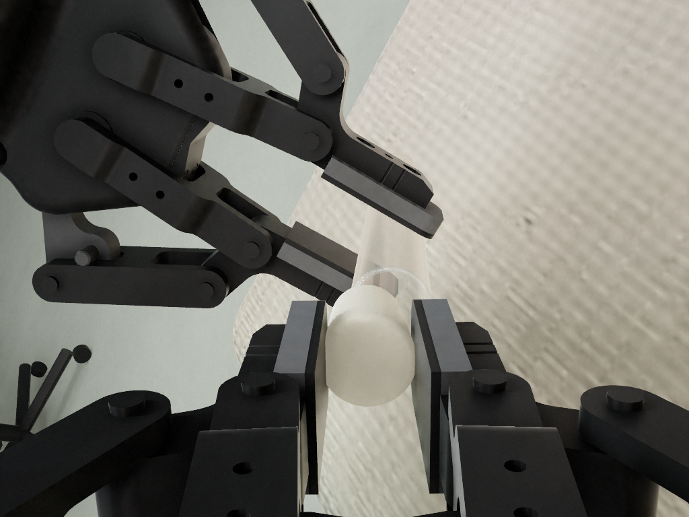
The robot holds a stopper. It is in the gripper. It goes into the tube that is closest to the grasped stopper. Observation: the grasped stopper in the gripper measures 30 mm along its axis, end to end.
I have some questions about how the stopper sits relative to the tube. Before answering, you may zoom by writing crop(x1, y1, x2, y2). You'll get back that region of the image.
crop(280, 170, 500, 390)
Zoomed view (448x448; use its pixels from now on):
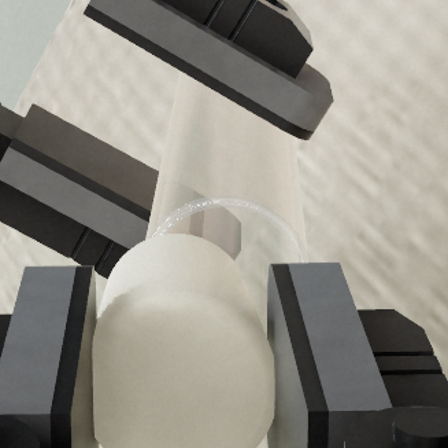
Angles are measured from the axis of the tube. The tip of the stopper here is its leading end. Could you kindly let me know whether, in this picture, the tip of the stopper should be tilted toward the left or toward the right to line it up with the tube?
The tip should be tilted toward the right.
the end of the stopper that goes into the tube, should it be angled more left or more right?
right
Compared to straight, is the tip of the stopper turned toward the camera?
No
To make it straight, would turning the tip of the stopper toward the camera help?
Yes
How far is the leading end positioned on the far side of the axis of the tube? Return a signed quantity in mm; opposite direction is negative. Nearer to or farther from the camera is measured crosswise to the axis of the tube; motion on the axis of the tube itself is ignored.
0.5
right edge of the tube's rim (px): (299, 288)
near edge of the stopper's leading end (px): (182, 230)
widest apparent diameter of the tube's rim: 150 px
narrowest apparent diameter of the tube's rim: 141 px
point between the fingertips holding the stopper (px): (184, 385)
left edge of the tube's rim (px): (149, 273)
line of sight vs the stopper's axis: 17 degrees
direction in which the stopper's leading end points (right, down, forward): [0.01, -0.22, 0.98]
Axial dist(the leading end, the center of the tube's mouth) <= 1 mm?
no
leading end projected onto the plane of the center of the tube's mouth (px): (178, 280)
